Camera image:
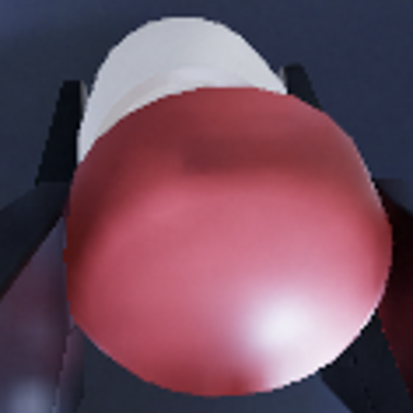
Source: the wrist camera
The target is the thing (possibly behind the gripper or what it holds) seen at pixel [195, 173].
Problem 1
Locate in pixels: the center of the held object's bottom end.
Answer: (218, 214)

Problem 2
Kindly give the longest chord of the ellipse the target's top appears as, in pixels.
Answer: 215

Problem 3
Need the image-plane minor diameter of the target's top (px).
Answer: 203

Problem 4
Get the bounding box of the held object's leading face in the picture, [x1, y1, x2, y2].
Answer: [67, 85, 369, 319]

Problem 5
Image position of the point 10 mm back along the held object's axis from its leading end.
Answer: (226, 265)

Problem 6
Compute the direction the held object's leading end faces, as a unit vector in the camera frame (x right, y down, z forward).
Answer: [-0.04, -0.55, 0.83]

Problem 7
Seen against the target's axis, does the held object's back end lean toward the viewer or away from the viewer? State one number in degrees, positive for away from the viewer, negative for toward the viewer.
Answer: 22

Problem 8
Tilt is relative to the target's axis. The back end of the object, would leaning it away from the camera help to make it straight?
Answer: No

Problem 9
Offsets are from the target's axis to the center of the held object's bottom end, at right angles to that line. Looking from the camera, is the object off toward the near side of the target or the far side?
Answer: Far side

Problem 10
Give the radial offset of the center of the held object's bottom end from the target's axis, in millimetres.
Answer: 2.8
